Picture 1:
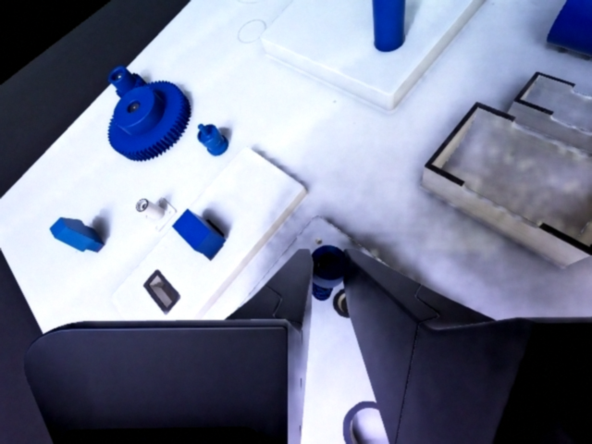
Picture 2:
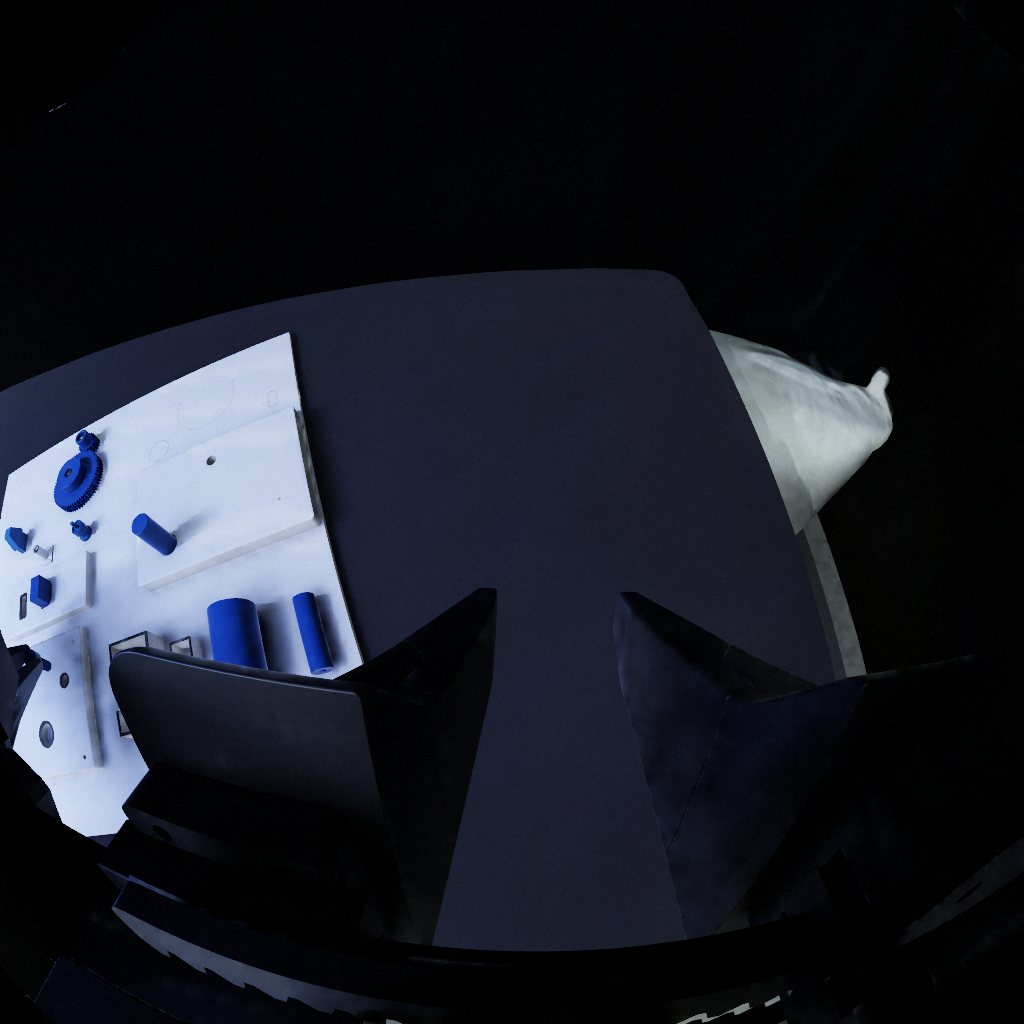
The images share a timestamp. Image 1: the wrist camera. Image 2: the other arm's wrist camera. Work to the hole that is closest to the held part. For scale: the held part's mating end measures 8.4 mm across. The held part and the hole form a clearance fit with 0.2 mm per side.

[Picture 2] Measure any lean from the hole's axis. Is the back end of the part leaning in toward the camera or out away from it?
toward
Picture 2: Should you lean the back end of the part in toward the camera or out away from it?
away
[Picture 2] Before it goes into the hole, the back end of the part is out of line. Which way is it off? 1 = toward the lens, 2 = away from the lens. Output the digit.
1
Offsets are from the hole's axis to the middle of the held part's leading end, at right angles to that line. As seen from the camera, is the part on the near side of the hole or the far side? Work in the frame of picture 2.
far
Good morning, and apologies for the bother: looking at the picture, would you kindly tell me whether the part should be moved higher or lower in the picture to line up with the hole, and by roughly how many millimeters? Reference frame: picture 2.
Lower, by 7 mm
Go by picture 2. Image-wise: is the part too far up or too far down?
Too far up
